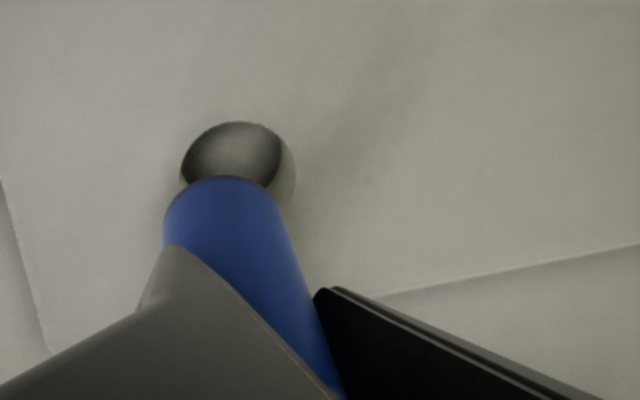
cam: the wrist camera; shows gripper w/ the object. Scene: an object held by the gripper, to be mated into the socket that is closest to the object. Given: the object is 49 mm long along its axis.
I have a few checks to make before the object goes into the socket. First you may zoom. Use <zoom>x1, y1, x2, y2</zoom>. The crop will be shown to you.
<zoom>90, 110, 360, 380</zoom>
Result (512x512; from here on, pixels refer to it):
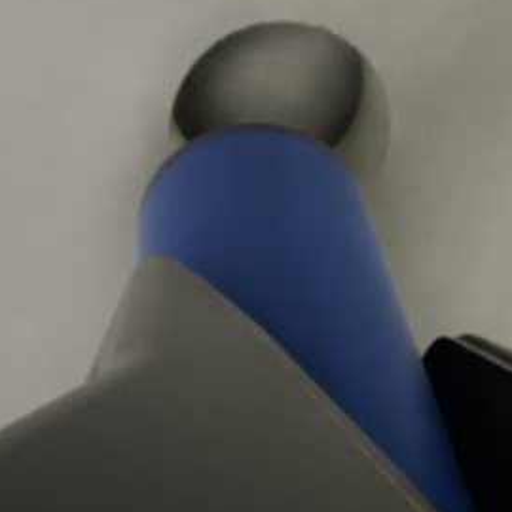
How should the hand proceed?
Swing the object's back end 4.4 degrees toward the viewer, pivoting on its leading end. Shift the object 0.004 m to the right and 0.003 m toward the viewer. Then push it straight in.
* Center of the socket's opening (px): [282, 129]
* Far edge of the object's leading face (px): [282, 321]
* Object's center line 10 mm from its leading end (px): [264, 293]
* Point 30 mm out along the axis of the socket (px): [336, 283]
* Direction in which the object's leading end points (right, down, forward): [-0.19, -0.40, 0.90]
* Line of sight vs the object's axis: 25.9 degrees
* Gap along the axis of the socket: 0.010 m
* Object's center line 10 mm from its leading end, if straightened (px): [266, 281]
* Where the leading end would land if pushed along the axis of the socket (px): [241, 178]
